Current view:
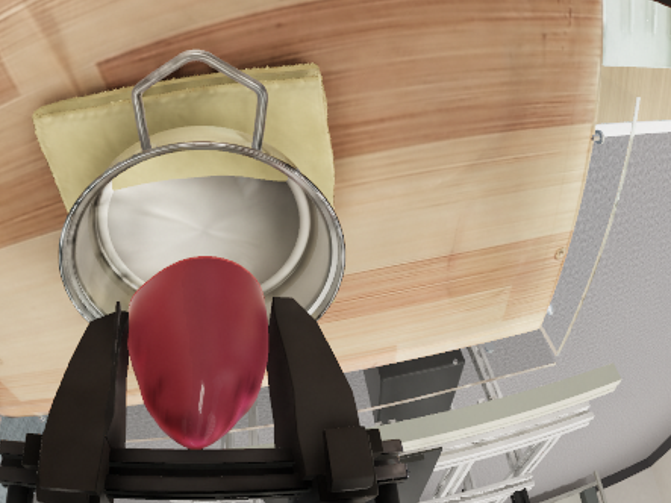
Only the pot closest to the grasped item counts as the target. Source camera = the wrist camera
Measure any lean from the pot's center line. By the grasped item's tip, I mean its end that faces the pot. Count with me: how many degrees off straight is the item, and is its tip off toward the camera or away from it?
7.4 degrees, toward the camera.

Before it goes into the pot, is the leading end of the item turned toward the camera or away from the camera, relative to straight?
toward

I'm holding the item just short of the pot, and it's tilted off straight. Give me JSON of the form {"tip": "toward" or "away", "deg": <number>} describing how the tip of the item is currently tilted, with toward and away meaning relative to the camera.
{"tip": "toward", "deg": 7.4}

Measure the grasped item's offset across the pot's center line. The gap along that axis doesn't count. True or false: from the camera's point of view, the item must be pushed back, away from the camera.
True

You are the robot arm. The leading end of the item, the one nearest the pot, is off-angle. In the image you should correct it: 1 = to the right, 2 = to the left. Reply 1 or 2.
1

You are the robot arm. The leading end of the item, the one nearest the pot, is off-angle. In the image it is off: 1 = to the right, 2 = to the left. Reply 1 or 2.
2

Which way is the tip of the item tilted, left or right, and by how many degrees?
Left, 3.4 degrees
